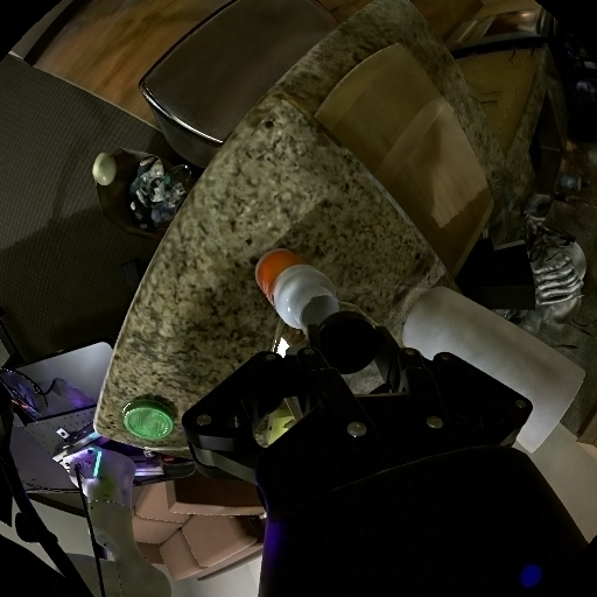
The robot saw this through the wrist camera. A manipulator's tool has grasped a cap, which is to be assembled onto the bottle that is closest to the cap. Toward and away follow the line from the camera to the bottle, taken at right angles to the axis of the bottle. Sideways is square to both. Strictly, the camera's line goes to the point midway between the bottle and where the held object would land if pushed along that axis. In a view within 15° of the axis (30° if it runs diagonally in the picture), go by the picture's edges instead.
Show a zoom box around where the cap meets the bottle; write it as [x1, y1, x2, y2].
[290, 260, 410, 380]
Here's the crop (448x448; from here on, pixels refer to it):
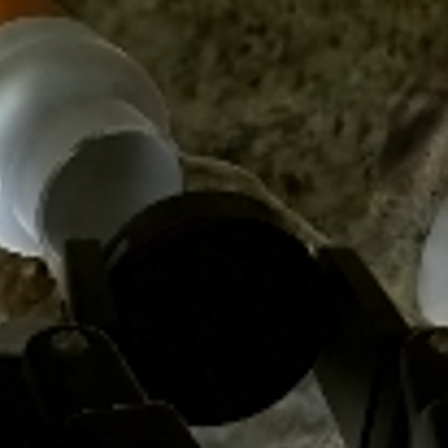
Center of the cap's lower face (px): (200, 292)

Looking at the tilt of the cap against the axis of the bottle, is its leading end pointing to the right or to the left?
Right

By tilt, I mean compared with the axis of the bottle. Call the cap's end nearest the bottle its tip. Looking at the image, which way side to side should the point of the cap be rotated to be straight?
Left

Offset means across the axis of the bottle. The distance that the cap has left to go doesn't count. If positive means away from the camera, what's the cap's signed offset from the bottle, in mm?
+4 mm

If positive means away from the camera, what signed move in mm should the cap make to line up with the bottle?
-4 mm
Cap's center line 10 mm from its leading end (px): (211, 318)
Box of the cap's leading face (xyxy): [88, 187, 306, 387]
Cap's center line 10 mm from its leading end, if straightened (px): (229, 322)
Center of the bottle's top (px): (114, 202)
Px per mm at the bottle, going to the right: 5.0

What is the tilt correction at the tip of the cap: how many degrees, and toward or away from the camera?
19° toward the camera

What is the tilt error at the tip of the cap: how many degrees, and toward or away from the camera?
19° away from the camera
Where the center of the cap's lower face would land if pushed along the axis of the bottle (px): (123, 214)
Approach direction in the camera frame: [-0.38, -0.40, 0.83]
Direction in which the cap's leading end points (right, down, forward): [-0.03, -0.31, 0.95]
